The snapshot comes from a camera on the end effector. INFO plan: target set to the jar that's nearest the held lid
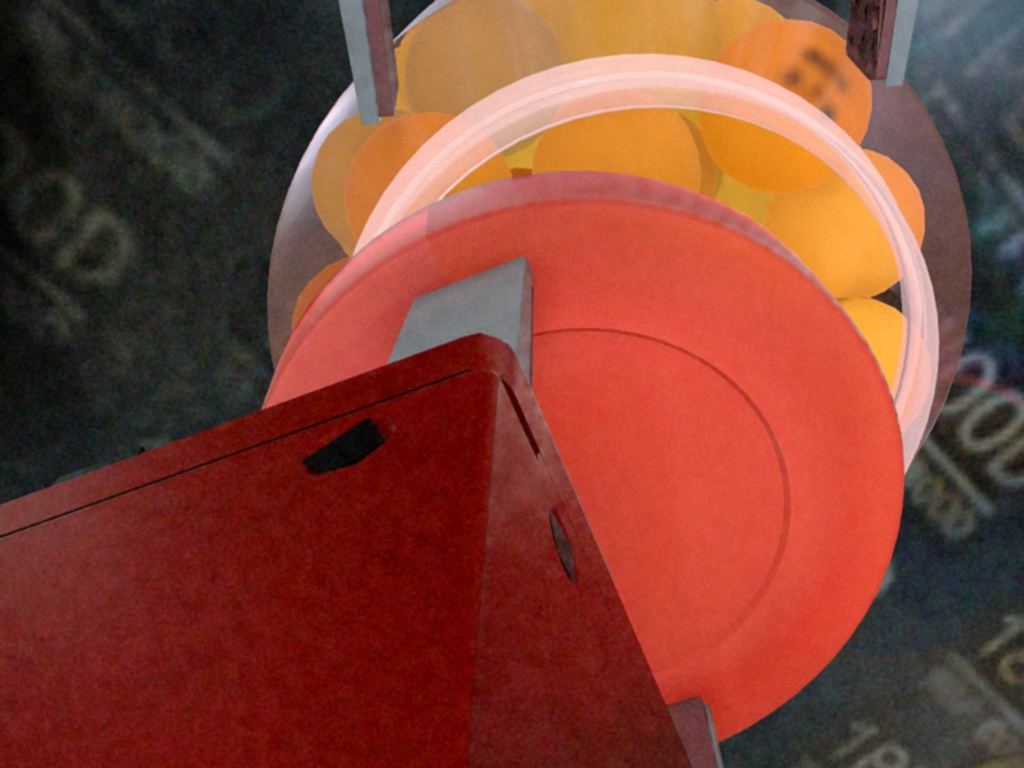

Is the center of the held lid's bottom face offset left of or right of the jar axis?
Left
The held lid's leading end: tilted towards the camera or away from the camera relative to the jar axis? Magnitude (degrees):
1° towards
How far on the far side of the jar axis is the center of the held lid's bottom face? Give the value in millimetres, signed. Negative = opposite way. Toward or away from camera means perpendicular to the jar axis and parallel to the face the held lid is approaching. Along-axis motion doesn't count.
11.7
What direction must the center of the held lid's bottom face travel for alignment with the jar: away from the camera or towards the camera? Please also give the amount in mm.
11.7 mm towards
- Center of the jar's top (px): (643, 393)
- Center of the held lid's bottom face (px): (568, 474)
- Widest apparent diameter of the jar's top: 604 px
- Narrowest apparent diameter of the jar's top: 546 px
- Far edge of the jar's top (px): (701, 632)
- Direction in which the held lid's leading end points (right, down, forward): [-0.03, -0.40, 0.92]
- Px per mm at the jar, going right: 4.9
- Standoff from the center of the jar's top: 4.4 mm
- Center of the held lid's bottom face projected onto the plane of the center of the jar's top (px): (567, 465)
